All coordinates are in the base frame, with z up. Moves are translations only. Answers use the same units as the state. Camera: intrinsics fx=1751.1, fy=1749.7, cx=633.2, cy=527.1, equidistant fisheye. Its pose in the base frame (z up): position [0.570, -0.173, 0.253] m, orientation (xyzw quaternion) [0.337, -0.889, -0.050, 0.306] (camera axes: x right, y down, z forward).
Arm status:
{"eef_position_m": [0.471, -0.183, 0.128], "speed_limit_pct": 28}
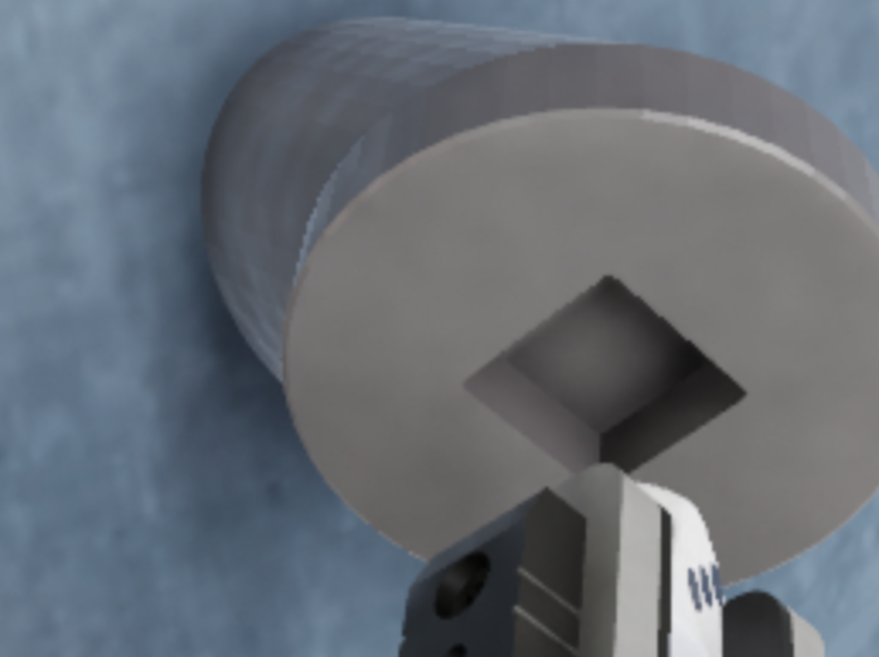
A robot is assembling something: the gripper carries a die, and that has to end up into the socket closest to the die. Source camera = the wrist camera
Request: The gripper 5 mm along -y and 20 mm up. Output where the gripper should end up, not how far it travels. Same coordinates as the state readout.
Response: [0.471, -0.188, 0.148]
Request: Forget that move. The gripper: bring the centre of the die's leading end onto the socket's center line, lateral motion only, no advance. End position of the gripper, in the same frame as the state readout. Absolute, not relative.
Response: [0.470, -0.181, 0.126]
